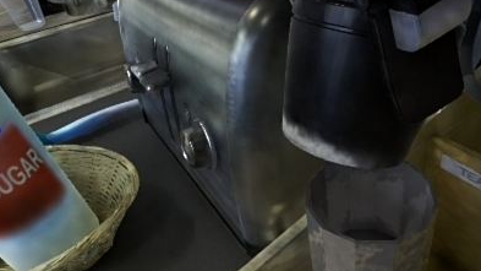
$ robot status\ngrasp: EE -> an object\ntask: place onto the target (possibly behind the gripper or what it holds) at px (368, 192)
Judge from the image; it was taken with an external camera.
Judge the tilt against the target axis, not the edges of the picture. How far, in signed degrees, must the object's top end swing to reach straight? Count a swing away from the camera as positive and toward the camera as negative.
-16°
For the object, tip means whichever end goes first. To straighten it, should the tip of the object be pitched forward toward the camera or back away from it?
The tip should be pitched back away from the camera.
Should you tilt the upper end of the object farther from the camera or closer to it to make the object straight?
closer
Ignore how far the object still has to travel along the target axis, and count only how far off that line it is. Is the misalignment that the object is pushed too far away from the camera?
Yes
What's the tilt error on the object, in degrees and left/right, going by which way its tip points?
16° left
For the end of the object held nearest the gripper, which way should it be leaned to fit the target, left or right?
left
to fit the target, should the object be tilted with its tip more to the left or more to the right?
right
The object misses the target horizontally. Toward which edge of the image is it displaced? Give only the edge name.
left
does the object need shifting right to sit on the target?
yes
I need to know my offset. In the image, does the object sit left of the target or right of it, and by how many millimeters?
Left of it, 10 mm
